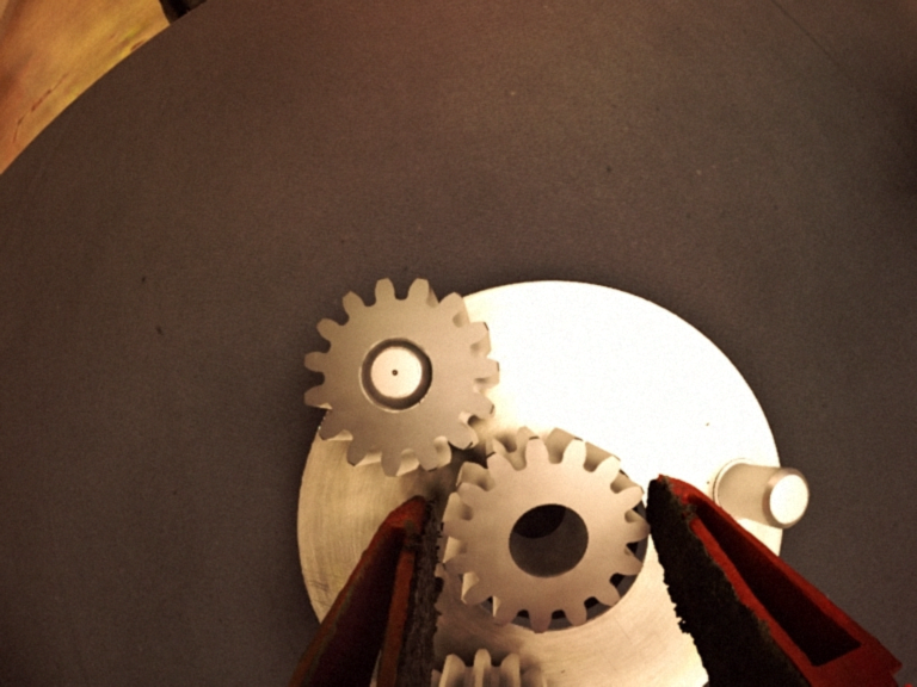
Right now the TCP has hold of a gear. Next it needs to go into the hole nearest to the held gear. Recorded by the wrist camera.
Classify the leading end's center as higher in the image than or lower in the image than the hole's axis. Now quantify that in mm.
Higher, 9.3 mm
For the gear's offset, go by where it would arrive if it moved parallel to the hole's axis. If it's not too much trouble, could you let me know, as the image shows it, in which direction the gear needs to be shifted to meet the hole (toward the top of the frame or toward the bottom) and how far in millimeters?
Toward the bottom of the frame, 9.3 mm
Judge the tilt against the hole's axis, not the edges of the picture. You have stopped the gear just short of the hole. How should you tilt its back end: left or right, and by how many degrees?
Left, 2°
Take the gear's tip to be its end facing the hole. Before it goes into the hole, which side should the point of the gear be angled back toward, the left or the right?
It should be angled back toward the right.
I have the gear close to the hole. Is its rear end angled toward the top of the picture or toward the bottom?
Bottom
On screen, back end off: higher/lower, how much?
Lower, 5°
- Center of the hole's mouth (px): (552, 541)
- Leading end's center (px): (535, 509)
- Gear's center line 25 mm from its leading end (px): (548, 541)
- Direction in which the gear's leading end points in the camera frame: [0.05, 0.09, 0.99]
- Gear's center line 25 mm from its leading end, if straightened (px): (544, 530)
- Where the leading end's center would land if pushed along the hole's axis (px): (534, 507)
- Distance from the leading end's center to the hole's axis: 10.5 mm
